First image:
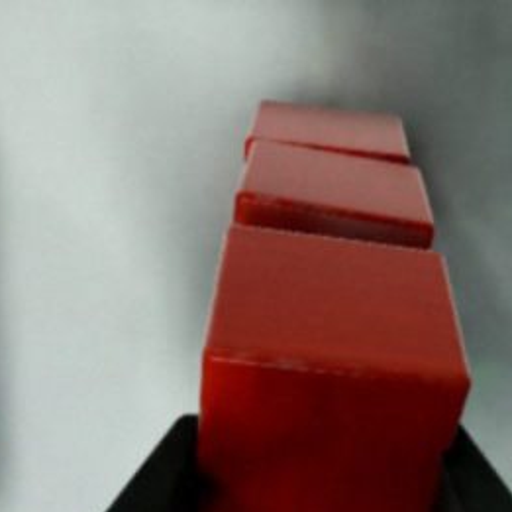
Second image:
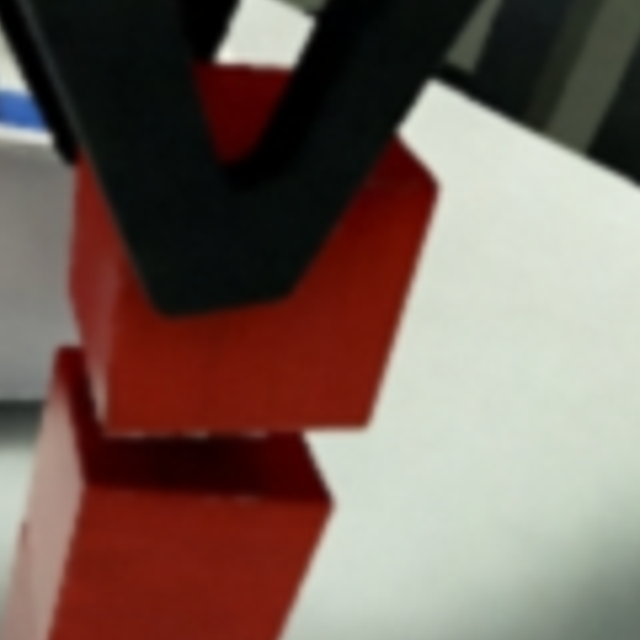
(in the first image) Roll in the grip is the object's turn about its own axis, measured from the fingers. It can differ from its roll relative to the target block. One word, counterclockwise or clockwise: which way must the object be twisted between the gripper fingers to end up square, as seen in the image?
counterclockwise
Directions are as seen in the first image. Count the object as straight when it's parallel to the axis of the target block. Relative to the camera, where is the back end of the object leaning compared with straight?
Away from the camera
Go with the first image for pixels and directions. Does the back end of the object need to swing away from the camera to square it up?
No
